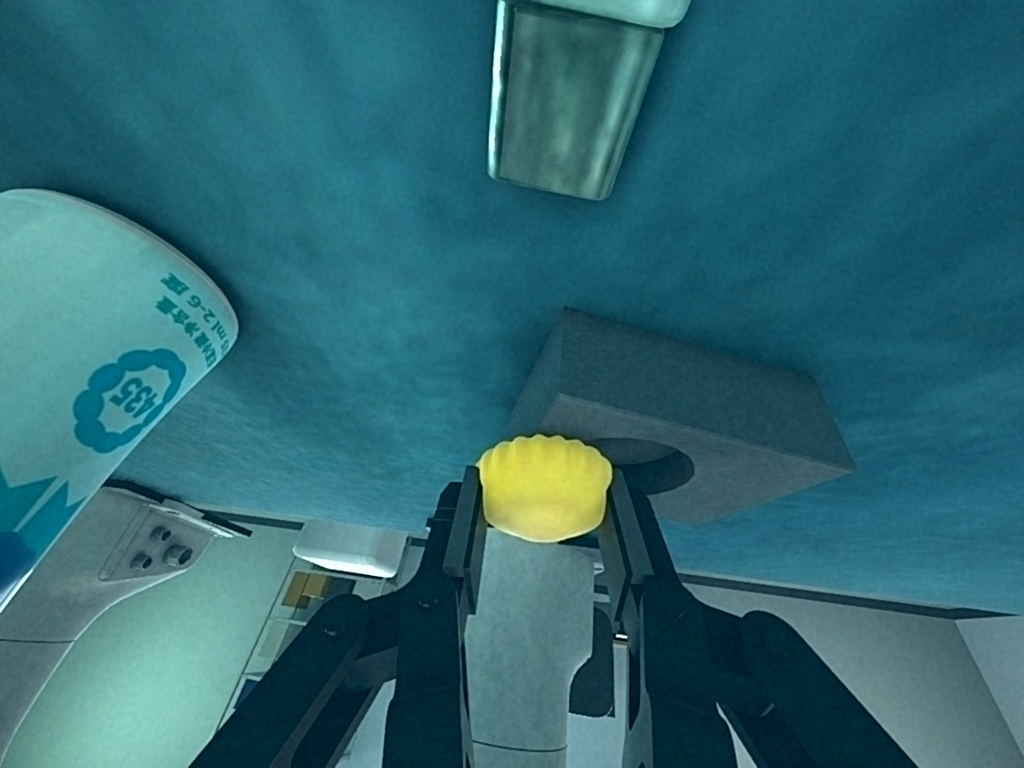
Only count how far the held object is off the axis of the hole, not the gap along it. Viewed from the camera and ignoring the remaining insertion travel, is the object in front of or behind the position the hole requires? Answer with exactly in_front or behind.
in_front
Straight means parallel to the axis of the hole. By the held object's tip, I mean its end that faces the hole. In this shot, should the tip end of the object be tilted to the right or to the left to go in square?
It should be tilted to the right.
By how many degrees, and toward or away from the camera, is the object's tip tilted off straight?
5 degrees, away from the camera.
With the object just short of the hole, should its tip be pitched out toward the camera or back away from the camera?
Out toward the camera
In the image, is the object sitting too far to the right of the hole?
No
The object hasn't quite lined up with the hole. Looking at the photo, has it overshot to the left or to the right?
It has overshot to the left.
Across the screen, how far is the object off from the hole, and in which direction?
26 mm to the left
